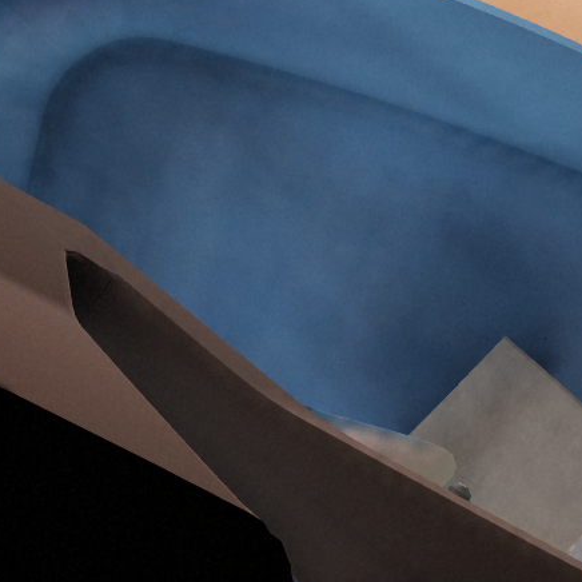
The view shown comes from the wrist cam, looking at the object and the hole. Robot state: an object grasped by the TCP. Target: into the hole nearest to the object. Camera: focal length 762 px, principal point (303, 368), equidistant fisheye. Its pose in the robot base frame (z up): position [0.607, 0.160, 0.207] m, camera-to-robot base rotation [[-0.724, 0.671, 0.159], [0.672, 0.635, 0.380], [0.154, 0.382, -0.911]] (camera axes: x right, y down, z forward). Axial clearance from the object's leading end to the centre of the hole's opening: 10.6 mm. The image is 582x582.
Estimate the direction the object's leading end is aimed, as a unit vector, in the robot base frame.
[-0.09, 0.81, -0.57]
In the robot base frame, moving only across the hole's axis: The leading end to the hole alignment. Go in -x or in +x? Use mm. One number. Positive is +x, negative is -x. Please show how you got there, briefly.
Move right ≈ -4.4 mm, along [-0.85, 0.24, 0.47]
Move down in the image ≈ 3.5 mm, along [0.53, 0.39, 0.75]
x: -4.4 × -0.85 + 3.5 × 0.53 = 5.6 mm
=> 5.6
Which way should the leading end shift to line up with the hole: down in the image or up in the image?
down
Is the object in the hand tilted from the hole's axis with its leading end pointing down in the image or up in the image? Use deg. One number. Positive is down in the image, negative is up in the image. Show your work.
Leading end at (439, 482)
10 mm back along its center line: (420, 476)
If it were straight, that would be at (420, 468)
The difference has a component of 7.8 px down in the image
At about 4.84 px/mm, that's 7.8 / 4.84 = 1.6 mm
Its back end leans asin(1.6 / 10) = 9° that way, so its leading end points up in the image
=> -9
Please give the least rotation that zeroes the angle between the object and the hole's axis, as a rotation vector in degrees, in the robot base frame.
[8, -2, -5]
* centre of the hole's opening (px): (440, 513)
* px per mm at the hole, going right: 4.3
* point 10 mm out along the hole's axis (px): (422, 502)
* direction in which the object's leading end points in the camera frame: [0.53, 0.24, 0.82]
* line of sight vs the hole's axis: 26 deg
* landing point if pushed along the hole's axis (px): (457, 494)
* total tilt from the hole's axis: 9 deg
